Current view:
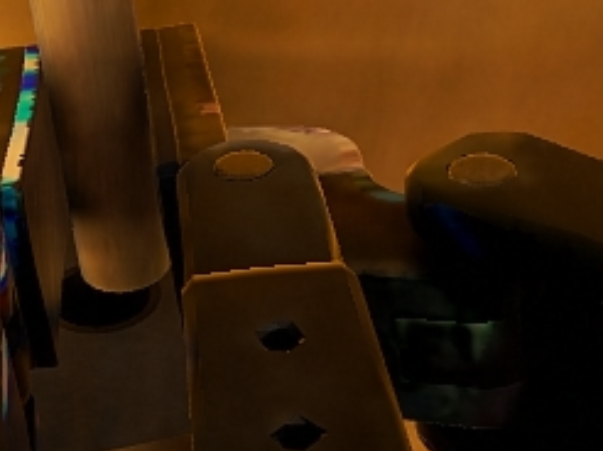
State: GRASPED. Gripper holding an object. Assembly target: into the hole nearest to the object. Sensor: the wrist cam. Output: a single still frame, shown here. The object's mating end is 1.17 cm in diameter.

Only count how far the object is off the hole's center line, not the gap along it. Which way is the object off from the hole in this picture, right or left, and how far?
Right, 3.6 mm
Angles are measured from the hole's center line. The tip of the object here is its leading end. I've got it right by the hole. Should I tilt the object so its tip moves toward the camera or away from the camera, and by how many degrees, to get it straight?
Tip away from the camera, 2°
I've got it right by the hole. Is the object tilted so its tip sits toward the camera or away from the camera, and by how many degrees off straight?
Tip toward the camera, 2°
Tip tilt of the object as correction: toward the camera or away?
As correction, the tip should be tilted 2° away from the camera.
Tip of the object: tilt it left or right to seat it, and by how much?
Left by 3°
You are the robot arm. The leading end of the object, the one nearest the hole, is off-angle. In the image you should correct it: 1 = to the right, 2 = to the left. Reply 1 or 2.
2
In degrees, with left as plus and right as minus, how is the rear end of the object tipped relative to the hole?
+3°
